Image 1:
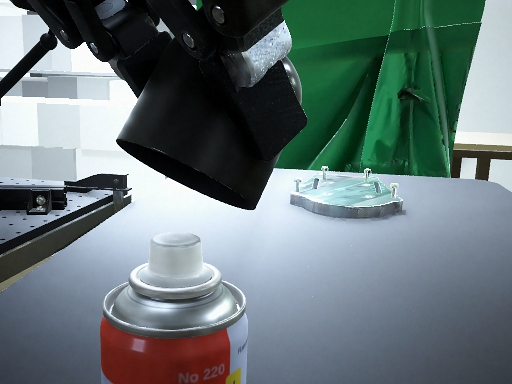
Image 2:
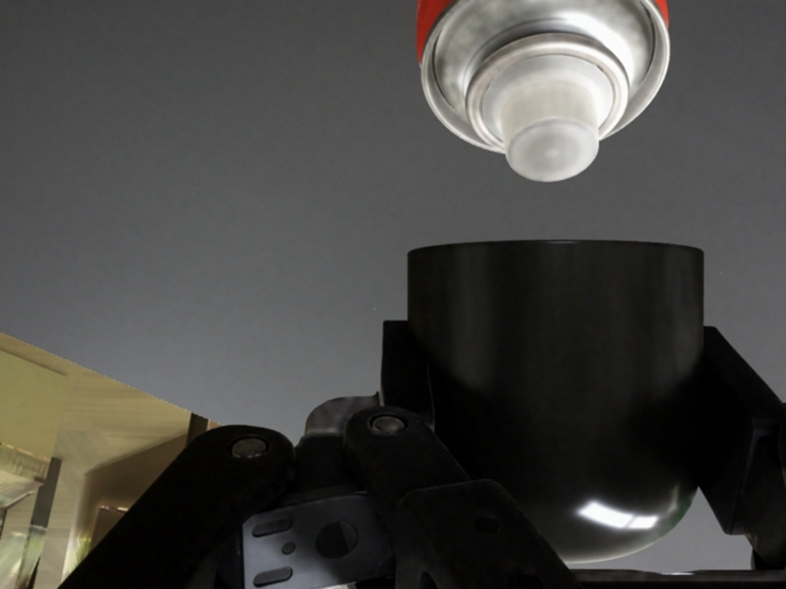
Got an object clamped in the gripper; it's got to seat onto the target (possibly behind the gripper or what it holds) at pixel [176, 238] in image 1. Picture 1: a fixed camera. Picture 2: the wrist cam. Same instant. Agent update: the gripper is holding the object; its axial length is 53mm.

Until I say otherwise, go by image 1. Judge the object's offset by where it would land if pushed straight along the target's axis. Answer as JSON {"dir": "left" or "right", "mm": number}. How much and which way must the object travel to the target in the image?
{"dir": "left", "mm": 3}
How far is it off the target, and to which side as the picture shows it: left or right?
3 mm to the right
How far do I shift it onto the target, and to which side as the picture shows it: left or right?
3 mm to the left
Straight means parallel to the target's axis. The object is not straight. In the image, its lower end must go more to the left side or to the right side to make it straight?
right
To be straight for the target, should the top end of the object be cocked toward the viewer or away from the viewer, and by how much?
Toward the viewer, 19°
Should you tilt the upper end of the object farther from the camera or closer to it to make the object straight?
closer
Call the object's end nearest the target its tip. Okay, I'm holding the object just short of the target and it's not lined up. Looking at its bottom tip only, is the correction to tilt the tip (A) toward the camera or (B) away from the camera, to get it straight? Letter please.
B
